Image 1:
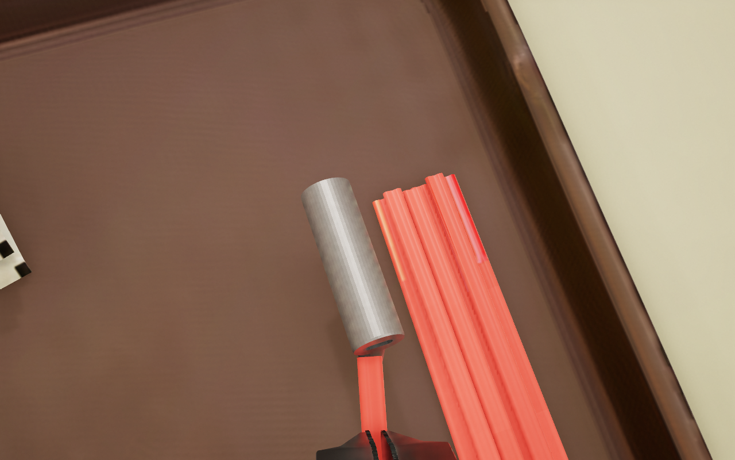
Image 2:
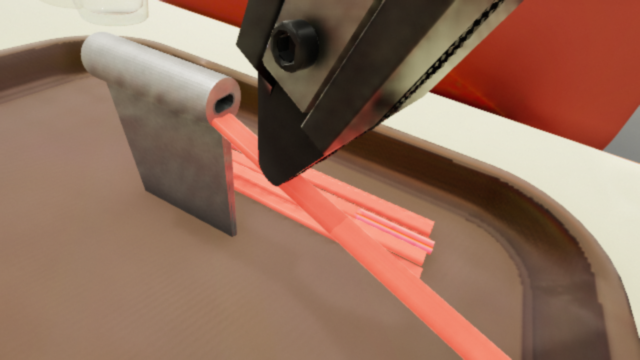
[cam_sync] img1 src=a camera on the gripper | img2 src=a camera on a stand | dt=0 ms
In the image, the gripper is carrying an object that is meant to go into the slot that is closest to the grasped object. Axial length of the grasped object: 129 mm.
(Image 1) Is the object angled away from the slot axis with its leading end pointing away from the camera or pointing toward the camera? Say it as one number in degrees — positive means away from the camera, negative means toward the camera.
-7

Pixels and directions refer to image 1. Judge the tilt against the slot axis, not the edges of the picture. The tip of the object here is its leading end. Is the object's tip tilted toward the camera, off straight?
Yes.

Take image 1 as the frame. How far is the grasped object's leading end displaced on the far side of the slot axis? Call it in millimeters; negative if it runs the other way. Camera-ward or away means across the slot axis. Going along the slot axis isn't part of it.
3

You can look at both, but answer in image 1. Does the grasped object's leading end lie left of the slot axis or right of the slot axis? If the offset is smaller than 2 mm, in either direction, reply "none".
Left

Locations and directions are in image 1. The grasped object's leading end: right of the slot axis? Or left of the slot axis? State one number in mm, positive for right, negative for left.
-3
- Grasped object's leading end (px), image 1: x=369, y=357
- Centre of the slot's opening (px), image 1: x=379, y=344
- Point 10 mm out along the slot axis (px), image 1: x=391, y=381
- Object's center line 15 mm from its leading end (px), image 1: x=373, y=415
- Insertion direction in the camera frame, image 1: [-0.32, -0.88, 0.34]
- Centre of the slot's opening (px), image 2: x=224, y=103
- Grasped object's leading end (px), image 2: x=222, y=119
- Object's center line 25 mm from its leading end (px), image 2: x=285, y=176
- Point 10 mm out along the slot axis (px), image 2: x=254, y=115
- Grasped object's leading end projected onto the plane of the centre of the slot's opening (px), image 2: x=217, y=117
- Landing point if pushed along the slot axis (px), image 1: x=367, y=351
